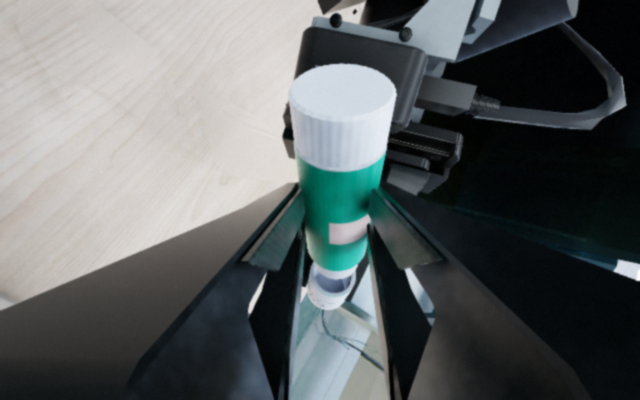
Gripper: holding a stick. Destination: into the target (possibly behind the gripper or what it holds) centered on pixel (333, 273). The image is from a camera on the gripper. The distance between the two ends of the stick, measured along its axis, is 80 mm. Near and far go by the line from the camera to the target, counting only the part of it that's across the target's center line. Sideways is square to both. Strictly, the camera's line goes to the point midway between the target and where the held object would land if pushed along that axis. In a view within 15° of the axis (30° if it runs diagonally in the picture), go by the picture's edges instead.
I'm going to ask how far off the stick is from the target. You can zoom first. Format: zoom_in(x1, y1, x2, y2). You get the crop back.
zoom_in(200, 120, 430, 350)
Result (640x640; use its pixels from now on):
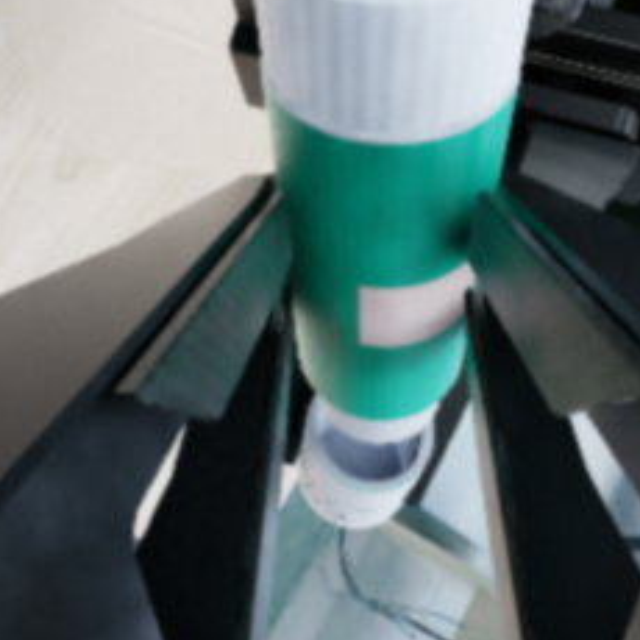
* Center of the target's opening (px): (371, 425)
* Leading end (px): (378, 383)
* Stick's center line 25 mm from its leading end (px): (381, 297)
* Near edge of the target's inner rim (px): (351, 478)
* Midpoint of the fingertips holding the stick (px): (379, 227)
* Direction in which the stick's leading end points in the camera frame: [0.03, 0.63, 0.78]
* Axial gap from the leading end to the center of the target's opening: 27.3 mm
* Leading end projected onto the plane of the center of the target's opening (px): (358, 440)
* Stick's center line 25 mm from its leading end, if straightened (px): (405, 309)
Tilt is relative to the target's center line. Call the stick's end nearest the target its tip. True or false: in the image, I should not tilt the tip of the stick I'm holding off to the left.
False
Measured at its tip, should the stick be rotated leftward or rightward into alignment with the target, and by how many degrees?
Leftward, 8.2°
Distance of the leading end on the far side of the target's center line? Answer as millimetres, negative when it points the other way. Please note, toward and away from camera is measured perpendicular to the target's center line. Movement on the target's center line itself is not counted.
-3.6
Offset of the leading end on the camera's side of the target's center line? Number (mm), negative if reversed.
3.6
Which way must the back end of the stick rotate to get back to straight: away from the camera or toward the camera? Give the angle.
Toward the camera, 1.6°
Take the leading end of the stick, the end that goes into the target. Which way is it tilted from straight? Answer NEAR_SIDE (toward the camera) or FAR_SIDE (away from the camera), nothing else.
NEAR_SIDE
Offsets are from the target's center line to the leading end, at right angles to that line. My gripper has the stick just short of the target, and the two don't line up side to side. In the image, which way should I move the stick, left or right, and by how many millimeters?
Right, 1.3 mm
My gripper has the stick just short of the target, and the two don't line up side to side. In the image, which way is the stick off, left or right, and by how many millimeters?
Left, 1.3 mm
